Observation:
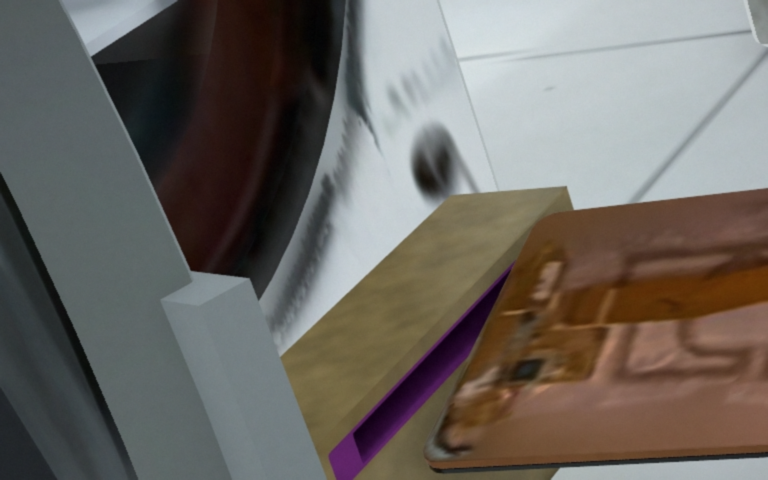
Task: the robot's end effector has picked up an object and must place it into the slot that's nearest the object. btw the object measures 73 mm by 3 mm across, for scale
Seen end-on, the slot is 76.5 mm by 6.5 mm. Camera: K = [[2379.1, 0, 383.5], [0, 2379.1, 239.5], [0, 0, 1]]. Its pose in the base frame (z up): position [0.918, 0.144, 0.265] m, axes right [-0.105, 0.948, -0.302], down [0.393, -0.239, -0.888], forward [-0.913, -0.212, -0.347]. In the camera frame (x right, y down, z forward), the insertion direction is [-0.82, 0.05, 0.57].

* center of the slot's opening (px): x=454, y=347
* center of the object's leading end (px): x=482, y=337
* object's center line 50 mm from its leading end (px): x=720, y=317
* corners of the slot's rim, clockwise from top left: x=535, y=243, x=544, y=270, x=363, y=464, x=352, y=434
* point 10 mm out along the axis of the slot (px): x=497, y=345
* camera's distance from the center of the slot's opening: 46.7 cm
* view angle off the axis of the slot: 56.7°
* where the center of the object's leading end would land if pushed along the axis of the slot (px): x=448, y=338
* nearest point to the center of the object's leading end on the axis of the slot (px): x=488, y=346
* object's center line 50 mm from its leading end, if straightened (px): x=714, y=328

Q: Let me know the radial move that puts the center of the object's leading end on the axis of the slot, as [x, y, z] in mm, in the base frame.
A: [-0.8, 0.4, -2.5]

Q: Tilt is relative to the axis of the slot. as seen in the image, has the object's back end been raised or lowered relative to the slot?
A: it's been raised.

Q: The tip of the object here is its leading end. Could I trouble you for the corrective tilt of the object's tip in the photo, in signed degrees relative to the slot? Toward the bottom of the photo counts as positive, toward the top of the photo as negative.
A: -2.3°

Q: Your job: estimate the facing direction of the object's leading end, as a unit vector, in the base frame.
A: [-0.35, -0.94, -0.01]

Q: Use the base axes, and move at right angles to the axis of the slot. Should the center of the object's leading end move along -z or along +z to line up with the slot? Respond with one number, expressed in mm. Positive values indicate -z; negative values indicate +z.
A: 2.5

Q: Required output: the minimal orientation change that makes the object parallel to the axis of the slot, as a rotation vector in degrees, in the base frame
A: [-1, 0, -4]

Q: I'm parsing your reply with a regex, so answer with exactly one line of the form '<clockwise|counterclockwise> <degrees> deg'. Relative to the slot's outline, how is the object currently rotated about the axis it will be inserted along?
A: counterclockwise 12.5 deg

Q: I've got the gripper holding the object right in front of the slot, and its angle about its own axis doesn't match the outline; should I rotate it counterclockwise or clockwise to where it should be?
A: Rotate it 12.5° clockwise.

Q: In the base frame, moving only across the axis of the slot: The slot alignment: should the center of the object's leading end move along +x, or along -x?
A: -x

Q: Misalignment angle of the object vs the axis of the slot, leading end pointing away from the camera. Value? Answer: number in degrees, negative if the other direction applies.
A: -3.0

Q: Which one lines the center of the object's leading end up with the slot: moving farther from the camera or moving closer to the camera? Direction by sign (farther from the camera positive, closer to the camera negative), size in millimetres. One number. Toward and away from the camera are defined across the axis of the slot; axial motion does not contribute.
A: 2.0

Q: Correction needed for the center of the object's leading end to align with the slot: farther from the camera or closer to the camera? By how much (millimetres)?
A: farther, 2.0 mm
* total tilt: 3.8°
